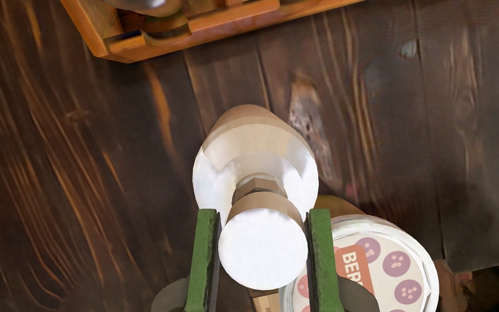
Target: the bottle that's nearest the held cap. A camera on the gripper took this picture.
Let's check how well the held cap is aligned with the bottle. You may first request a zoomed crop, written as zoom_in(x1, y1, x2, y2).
zoom_in(200, 150, 340, 290)
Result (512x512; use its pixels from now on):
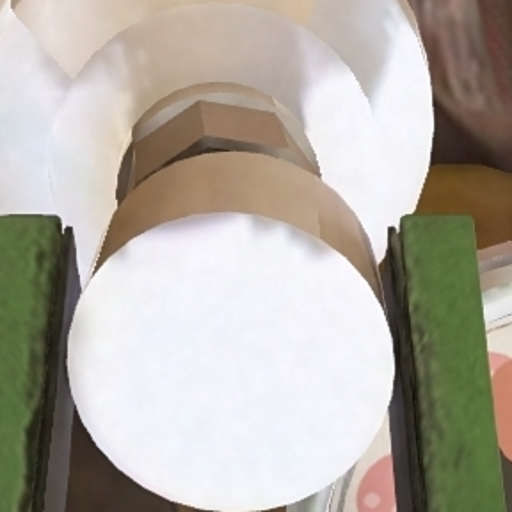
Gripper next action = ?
Tilt the held cap's back end 6° right, pivoting on its leading end. Then slide it straight on.
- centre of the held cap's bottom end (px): [235, 287]
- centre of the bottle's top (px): [228, 239]
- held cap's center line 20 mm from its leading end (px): [228, 374]
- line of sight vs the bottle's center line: 21°
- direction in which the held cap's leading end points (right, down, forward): [0.08, -0.22, 0.97]
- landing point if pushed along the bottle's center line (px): [227, 244]
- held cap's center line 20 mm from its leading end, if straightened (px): [250, 369]
